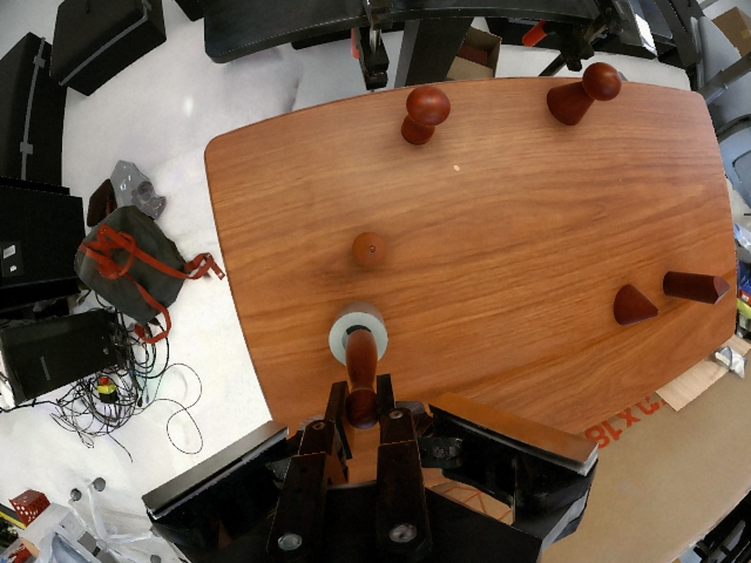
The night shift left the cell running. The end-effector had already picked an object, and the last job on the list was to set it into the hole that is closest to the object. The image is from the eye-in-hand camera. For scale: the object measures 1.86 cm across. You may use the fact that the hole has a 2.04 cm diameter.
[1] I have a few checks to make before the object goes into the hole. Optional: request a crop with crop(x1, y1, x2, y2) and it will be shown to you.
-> crop(280, 290, 410, 420)
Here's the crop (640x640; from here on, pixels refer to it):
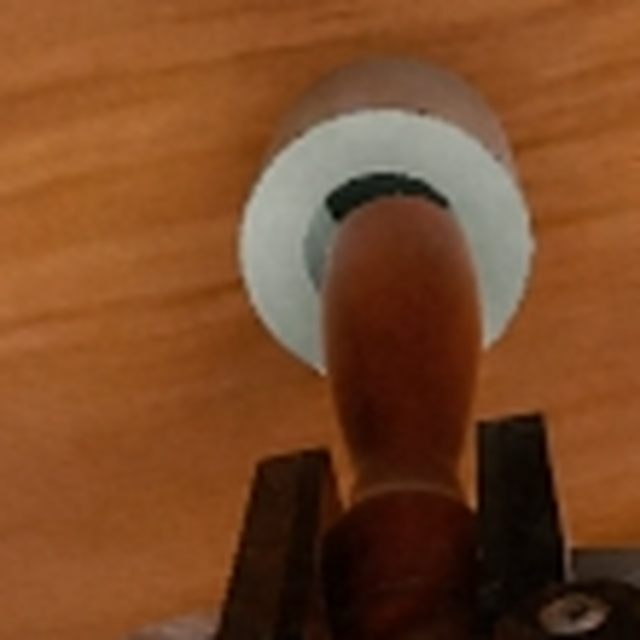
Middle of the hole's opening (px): (385, 251)
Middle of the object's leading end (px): (399, 256)
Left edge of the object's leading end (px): (327, 254)
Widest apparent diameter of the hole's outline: 163 px
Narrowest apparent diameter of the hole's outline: 154 px
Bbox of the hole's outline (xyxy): [304, 173, 466, 327]
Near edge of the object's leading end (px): (402, 192)
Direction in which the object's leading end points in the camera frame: [-0.06, -0.31, 0.95]

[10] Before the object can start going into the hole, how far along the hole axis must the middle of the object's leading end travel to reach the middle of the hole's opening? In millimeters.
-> Can't tell exactly from this far: about 0 to 7 mm. A closer look would settle it.
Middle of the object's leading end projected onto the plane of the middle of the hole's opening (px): (399, 250)
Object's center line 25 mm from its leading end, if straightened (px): (398, 319)

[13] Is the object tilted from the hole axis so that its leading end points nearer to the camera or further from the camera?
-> Nearer

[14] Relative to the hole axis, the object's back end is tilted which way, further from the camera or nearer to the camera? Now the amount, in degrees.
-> 12 degrees further

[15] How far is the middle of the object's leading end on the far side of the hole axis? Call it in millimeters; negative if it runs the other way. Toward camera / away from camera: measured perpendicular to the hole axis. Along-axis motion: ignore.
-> -0.2

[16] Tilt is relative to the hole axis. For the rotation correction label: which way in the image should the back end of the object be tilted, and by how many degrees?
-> Left, 2°

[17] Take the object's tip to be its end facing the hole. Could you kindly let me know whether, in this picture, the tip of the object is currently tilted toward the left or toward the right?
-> The tip is tilted toward the left.
